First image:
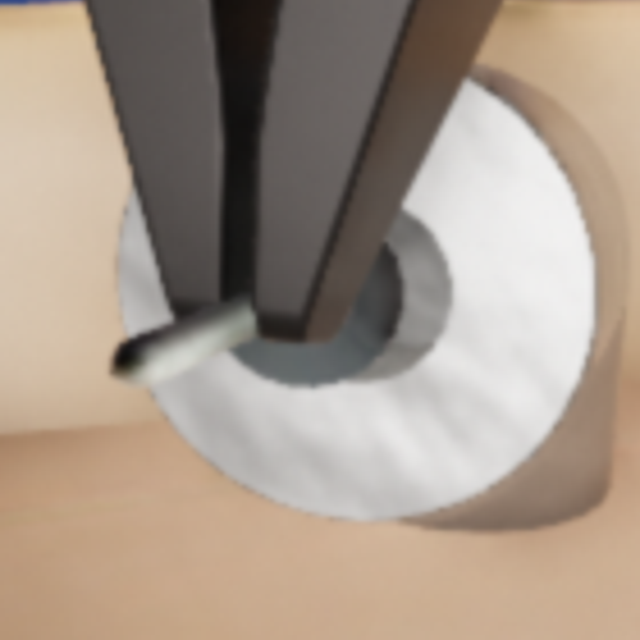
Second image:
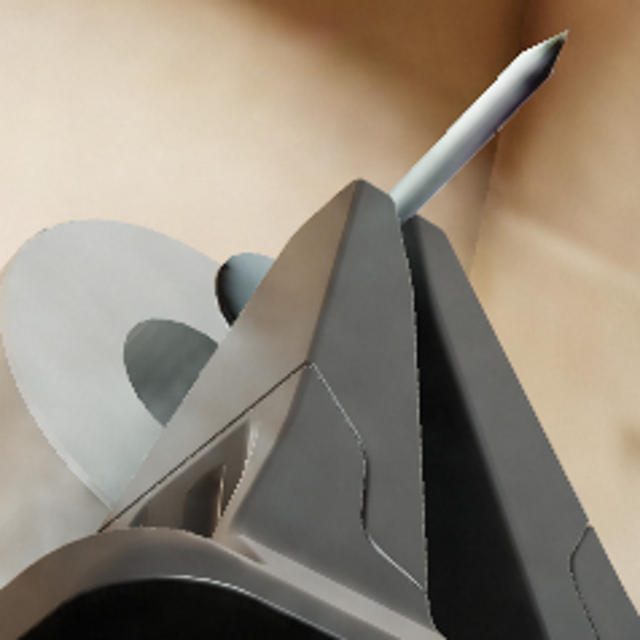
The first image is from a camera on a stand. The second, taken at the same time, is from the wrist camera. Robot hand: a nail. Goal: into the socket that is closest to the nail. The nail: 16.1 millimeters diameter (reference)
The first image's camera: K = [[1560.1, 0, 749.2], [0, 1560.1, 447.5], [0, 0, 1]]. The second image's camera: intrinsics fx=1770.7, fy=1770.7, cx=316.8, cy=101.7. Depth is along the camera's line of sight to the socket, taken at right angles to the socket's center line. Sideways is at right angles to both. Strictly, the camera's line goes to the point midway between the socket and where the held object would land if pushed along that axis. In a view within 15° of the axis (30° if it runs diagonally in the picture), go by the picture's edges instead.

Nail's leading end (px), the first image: (309, 290)
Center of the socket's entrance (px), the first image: (357, 290)
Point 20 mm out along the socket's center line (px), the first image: (296, 317)
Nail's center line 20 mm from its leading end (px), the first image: (234, 323)
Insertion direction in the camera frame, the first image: [-0.01, -0.21, 0.98]
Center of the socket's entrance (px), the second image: (197, 387)
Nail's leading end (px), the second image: (277, 329)
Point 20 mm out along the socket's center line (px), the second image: (323, 255)
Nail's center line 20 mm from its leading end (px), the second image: (411, 188)
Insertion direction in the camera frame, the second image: [-0.61, 0.68, 0.41]
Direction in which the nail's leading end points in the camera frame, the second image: [-0.61, 0.68, 0.40]
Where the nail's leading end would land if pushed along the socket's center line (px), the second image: (208, 401)
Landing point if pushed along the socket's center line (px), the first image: (342, 277)
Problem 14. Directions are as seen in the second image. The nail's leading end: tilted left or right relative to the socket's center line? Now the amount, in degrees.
0°
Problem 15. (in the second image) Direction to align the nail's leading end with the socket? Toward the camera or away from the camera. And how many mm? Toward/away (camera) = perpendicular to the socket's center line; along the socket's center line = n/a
0.2 mm away
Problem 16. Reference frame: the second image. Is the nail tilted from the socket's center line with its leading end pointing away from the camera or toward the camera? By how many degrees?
1° toward
